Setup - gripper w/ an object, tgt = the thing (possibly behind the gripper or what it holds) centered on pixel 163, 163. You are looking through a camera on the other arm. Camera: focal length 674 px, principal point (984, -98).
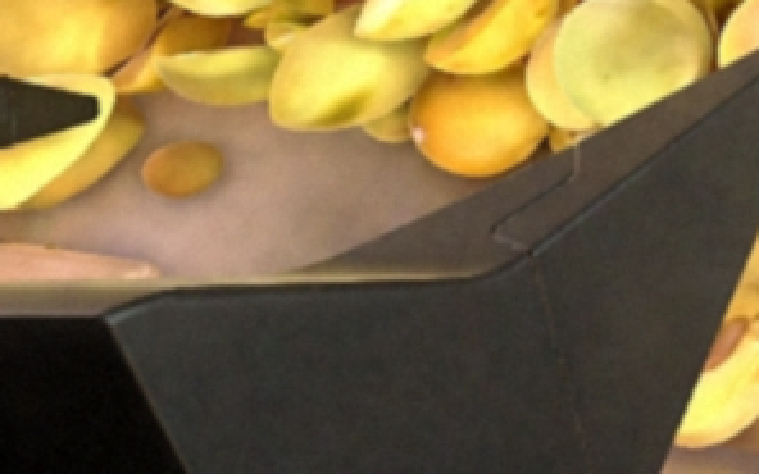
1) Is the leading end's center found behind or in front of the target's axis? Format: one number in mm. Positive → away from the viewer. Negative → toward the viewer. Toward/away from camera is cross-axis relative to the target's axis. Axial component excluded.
-7.1
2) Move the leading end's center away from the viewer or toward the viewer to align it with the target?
Away
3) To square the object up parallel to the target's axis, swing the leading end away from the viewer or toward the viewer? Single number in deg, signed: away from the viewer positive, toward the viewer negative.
+14.2
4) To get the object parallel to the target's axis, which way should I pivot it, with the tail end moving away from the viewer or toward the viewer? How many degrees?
Toward, 14.2 deg
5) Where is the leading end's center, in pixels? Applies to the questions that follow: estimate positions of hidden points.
(48, 139)
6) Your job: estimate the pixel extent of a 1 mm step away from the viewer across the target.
1.6
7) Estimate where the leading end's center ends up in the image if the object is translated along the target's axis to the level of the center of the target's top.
(174, 166)
